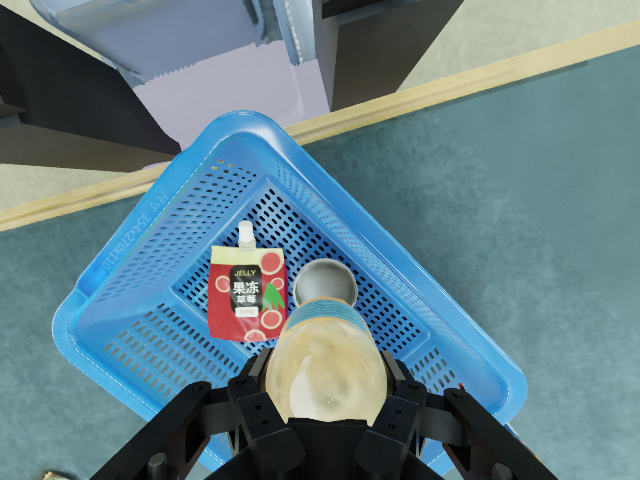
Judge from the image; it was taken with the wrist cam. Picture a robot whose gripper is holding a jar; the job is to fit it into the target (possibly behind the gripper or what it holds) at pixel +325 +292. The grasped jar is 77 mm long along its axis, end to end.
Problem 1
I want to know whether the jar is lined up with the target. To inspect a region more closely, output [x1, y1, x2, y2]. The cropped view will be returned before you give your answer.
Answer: [160, 190, 450, 480]
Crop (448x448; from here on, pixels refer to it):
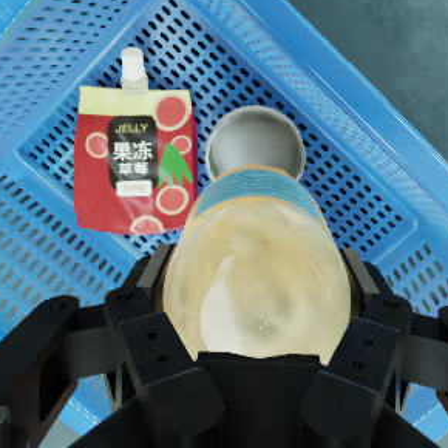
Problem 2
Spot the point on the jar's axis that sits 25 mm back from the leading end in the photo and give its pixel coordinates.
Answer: [255, 247]
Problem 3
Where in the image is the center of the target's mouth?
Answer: [254, 158]
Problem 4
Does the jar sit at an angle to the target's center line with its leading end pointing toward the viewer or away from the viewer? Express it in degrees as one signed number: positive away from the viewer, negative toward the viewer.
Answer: +8
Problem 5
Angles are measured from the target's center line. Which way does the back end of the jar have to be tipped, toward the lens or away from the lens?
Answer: Away from the lens
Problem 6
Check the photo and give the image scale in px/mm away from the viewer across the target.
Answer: 1.4
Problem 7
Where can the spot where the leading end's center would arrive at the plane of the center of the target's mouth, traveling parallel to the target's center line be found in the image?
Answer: [255, 163]
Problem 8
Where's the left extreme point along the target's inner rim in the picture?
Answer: [208, 158]
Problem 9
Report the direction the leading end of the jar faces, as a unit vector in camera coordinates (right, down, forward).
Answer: [0.01, -0.06, 1.00]
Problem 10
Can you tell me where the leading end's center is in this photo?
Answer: [255, 224]
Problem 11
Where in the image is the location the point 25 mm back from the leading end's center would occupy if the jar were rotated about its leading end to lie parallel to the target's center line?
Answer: [255, 254]
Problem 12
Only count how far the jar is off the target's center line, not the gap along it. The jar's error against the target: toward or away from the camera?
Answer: Away
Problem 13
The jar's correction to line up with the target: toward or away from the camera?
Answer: Toward
